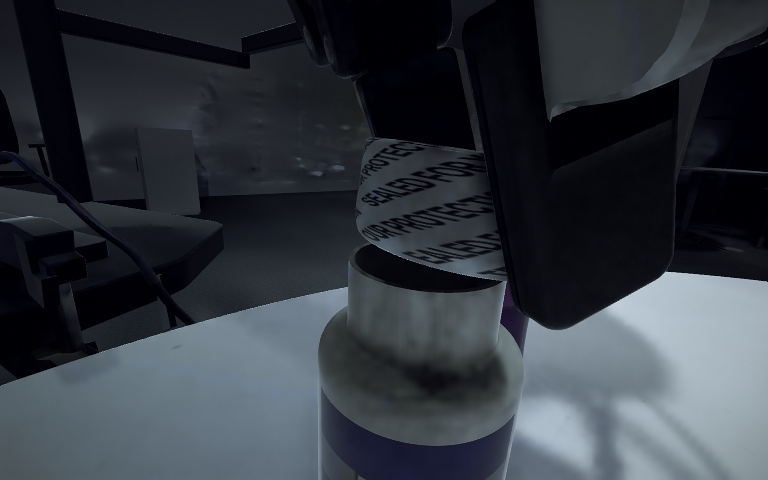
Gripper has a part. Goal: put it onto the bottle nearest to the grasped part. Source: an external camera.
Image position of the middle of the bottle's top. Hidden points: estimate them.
[426, 259]
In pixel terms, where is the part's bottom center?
[457, 241]
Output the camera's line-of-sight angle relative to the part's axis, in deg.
76.8 degrees
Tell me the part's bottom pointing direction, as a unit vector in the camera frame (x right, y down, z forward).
[-0.15, 0.95, 0.26]
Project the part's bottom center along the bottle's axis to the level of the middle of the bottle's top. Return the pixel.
[454, 273]
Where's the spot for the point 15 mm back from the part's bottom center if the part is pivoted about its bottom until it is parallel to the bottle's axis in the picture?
[467, 160]
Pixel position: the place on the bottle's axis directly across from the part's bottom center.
[428, 230]
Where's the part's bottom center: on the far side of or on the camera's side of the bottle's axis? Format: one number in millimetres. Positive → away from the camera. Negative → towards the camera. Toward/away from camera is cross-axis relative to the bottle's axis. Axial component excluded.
-6.7
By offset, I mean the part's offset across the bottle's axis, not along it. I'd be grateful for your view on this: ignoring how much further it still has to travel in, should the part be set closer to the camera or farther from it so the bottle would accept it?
farther
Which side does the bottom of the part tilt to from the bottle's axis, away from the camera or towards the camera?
towards
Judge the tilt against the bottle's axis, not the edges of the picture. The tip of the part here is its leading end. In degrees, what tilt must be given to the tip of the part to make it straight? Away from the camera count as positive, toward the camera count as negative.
+2.1°
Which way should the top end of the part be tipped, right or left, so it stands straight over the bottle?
It should be tipped left.
